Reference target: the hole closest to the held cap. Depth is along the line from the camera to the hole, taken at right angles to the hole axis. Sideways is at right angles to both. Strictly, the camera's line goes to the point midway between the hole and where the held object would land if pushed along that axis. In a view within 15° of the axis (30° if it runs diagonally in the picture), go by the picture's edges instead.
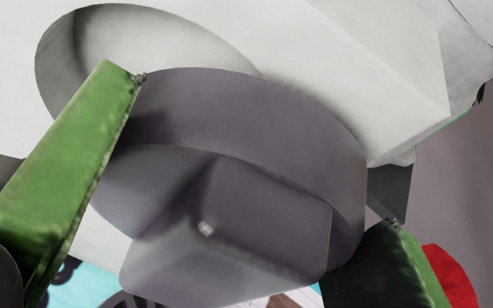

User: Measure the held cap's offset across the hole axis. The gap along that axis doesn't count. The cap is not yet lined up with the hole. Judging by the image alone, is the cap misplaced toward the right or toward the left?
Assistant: Toward the right
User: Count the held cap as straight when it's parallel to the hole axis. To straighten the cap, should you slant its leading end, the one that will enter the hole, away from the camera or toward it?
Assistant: away
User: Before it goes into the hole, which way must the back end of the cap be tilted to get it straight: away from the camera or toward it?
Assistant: The back end must be tilted 6° toward the camera.
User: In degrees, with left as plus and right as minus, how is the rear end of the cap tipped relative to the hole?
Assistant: -2°
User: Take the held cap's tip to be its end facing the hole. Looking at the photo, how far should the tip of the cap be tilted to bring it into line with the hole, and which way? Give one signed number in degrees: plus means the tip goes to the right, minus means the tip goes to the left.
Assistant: 2°
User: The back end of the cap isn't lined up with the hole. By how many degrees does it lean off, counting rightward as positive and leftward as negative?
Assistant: +2°
